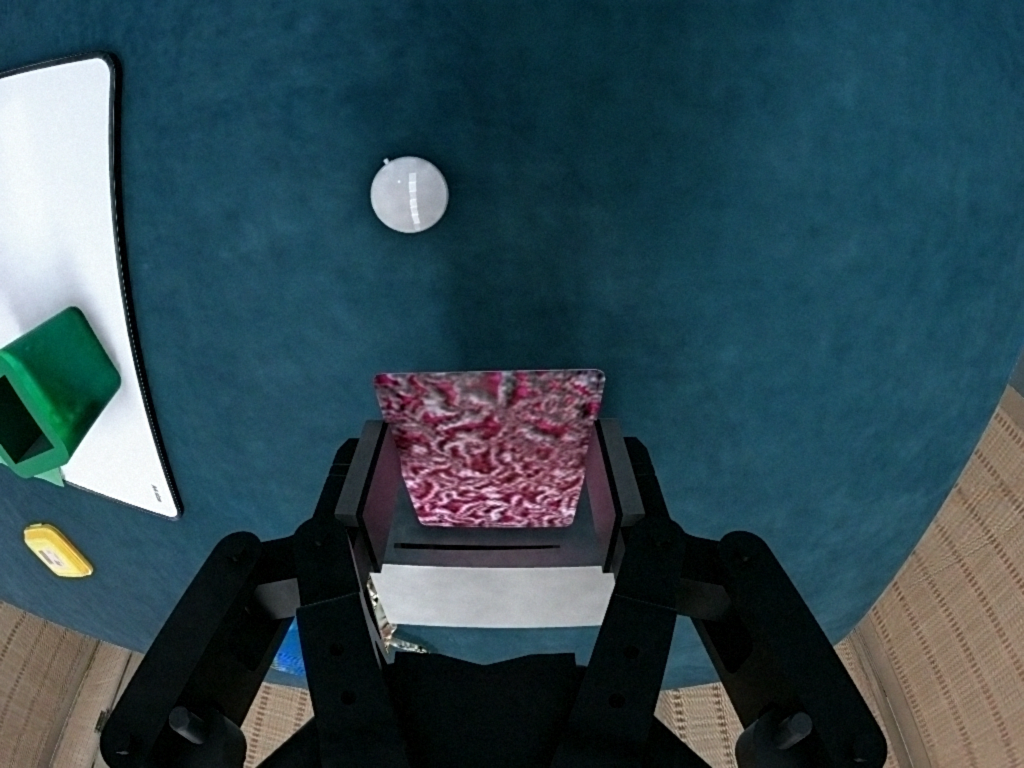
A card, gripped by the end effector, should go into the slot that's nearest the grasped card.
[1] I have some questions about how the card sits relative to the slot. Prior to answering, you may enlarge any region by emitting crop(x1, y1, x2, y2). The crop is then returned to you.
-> crop(290, 260, 730, 700)
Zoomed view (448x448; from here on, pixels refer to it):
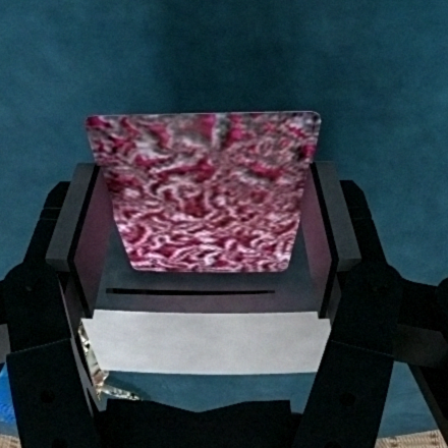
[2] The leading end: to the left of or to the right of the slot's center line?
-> right
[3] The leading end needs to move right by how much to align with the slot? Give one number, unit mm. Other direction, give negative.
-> -7.9
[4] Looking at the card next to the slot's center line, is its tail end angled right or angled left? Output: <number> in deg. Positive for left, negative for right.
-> 1
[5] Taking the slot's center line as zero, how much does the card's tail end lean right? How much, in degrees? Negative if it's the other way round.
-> -1
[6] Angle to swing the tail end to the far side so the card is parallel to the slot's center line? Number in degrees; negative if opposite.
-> 15
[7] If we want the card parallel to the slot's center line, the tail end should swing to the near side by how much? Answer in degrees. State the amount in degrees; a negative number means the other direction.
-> -15
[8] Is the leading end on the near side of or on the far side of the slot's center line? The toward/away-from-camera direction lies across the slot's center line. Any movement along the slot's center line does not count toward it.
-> far side
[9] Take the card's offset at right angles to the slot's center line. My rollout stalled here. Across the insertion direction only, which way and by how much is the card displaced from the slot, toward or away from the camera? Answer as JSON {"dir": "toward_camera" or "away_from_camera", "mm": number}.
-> {"dir": "away_from_camera", "mm": 5.7}
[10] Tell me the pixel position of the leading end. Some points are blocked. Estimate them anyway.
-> [209, 271]
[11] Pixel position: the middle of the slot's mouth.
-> [189, 293]
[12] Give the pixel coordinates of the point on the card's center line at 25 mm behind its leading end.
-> [208, 239]
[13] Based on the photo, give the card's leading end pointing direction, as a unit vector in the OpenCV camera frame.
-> [0.00, 0.66, 0.75]
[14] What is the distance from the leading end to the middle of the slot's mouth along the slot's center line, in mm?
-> 5.0 mm
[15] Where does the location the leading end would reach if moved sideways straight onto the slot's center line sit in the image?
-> [188, 284]
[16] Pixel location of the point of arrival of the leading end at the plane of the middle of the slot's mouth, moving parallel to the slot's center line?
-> [210, 280]
